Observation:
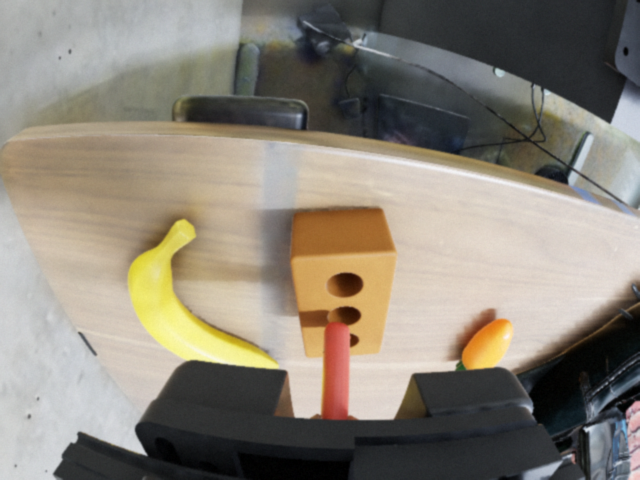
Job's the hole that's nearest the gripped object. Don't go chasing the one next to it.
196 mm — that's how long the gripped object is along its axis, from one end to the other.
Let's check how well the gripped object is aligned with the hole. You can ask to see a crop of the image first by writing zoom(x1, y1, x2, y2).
zoom(260, 300, 410, 450)
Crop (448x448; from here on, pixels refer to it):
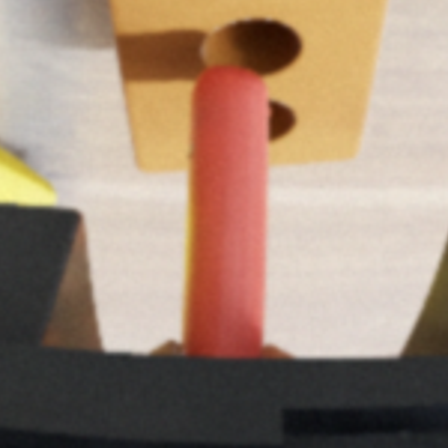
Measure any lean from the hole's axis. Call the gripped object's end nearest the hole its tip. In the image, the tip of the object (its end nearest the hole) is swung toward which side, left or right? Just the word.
right
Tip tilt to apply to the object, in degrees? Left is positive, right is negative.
+9°
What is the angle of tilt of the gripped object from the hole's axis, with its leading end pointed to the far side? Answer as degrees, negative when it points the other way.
0
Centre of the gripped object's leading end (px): [230, 75]
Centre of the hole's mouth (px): [251, 50]
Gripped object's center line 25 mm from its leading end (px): [216, 186]
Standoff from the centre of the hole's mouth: 6 mm
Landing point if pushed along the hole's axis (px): [228, 51]
